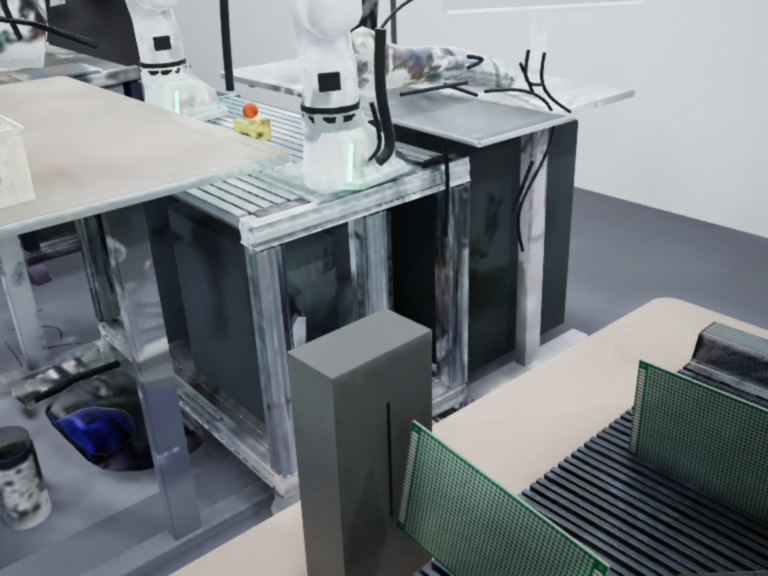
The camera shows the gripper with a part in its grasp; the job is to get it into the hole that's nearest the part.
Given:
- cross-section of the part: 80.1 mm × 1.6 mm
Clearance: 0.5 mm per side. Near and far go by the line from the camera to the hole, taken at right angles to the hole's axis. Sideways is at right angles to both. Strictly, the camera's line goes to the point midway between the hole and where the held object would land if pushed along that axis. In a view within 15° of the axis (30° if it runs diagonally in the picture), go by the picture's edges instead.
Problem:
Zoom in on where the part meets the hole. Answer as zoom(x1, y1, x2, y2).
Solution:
zoom(310, 266, 620, 576)
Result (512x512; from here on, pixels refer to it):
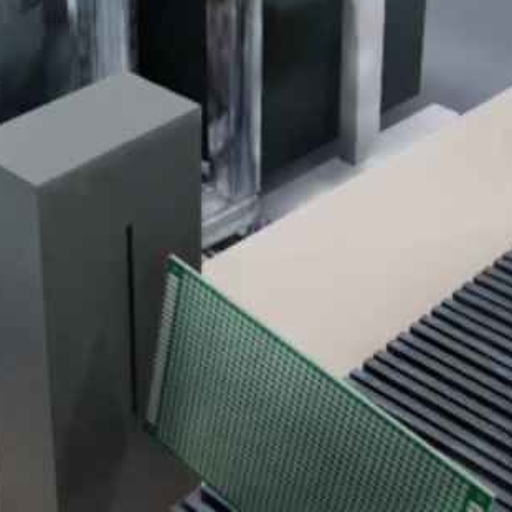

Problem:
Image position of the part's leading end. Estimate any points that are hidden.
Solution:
[156, 345]

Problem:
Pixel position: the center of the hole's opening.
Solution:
[132, 325]

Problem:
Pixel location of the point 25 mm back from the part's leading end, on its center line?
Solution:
[211, 389]

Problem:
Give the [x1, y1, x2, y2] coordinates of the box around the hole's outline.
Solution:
[126, 224, 137, 420]

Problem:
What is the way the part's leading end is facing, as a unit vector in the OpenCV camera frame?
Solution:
[-0.69, -0.44, 0.57]

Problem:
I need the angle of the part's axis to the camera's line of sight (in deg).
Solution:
64

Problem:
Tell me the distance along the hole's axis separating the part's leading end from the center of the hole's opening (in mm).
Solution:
11.4

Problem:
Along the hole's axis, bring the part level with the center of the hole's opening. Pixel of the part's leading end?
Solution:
[133, 329]

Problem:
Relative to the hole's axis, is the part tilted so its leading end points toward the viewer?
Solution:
Yes

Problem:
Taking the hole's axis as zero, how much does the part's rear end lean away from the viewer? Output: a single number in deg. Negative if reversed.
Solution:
8

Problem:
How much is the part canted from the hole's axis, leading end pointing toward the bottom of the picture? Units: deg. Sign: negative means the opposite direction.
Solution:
-5

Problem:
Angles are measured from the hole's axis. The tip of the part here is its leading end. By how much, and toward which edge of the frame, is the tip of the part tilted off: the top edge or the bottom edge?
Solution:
5° toward the top edge

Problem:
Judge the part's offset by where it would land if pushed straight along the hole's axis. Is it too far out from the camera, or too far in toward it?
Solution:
Too far out from the camera, 1.7 mm.

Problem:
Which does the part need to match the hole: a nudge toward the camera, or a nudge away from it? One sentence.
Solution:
It needs a nudge toward the camera.

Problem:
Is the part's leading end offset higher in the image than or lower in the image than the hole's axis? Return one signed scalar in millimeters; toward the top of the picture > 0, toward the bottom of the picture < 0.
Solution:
-0.9

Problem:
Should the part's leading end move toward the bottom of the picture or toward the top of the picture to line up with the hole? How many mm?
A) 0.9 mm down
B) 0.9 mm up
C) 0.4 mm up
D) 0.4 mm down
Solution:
B

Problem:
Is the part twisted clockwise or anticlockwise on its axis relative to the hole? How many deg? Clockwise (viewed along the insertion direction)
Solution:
1° clockwise
